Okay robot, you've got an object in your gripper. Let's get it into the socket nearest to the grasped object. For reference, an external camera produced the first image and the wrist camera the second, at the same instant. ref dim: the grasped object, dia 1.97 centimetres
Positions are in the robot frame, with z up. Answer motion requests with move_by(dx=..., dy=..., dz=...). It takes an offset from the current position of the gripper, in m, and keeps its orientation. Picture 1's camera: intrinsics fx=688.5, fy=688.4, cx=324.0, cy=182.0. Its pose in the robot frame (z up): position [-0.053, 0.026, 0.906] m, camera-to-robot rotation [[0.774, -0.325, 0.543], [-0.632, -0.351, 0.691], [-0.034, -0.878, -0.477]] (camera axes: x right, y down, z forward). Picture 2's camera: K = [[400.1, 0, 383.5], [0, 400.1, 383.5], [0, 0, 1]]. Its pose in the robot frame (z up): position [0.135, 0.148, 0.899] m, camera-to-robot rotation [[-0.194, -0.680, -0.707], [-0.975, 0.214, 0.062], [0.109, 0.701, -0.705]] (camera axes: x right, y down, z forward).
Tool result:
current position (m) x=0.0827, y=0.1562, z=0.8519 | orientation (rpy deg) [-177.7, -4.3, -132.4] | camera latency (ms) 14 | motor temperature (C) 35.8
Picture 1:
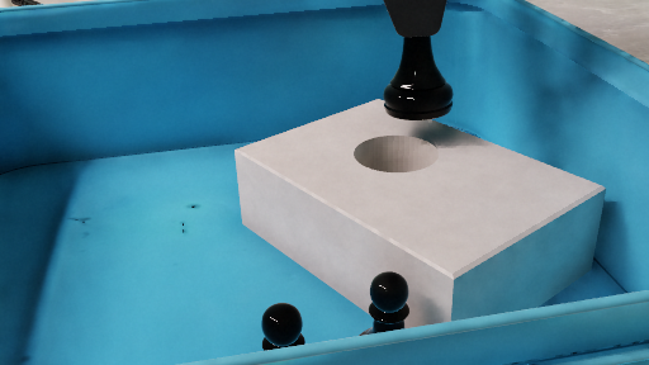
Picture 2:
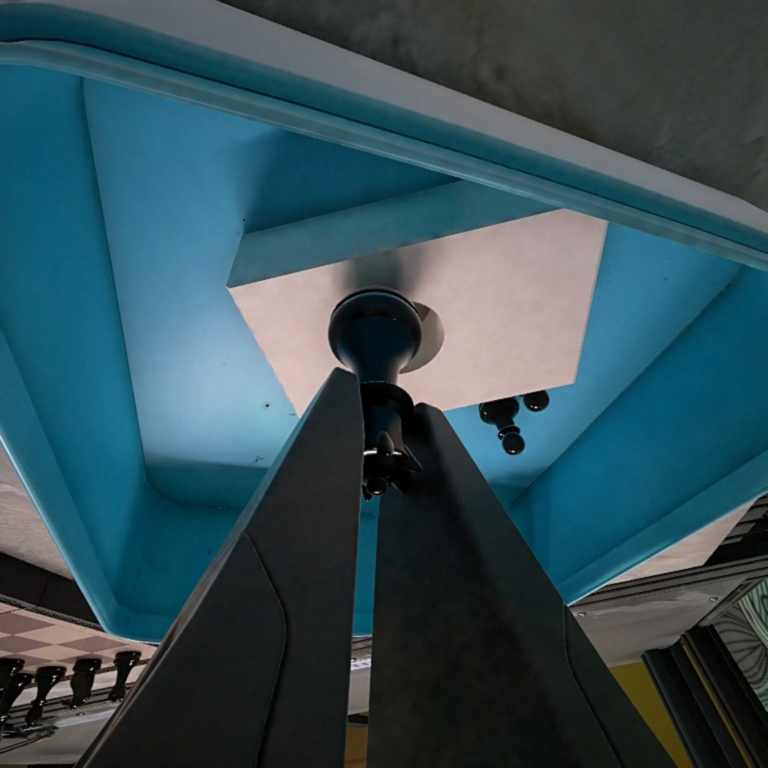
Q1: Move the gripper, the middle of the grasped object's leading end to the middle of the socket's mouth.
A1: move_by(dx=-0.0128, dy=-0.0041, dz=-0.0080)
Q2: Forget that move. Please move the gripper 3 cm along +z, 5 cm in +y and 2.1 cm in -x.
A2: move_by(dx=-0.0210, dy=0.0500, dz=0.0300)
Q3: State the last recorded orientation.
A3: [-177.7, -4.3, -132.4]
